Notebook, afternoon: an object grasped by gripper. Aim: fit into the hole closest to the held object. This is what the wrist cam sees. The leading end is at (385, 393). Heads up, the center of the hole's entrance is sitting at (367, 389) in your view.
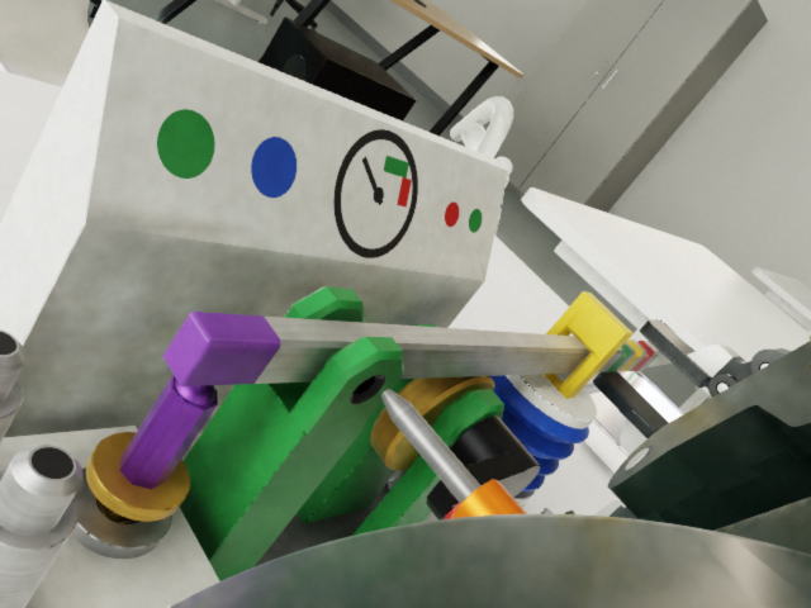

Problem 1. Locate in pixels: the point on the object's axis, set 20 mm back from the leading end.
(437, 455)
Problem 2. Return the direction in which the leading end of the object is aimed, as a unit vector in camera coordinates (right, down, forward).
[-0.60, -0.66, 0.45]
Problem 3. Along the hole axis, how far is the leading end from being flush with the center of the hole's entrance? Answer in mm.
6 mm
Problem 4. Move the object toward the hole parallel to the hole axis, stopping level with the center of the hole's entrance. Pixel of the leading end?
(371, 374)
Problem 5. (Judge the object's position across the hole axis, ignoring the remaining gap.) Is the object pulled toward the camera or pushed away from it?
pulled
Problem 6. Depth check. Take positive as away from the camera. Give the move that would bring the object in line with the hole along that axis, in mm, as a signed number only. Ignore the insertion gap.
+5
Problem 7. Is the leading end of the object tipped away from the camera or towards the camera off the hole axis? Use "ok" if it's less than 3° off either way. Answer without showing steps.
ok
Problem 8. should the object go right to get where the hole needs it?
no
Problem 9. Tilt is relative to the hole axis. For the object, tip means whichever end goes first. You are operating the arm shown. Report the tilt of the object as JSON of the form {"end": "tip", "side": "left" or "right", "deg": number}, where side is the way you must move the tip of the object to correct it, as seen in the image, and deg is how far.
{"end": "tip", "side": "right", "deg": 2}
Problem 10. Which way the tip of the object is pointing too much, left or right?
It points too much to the left.
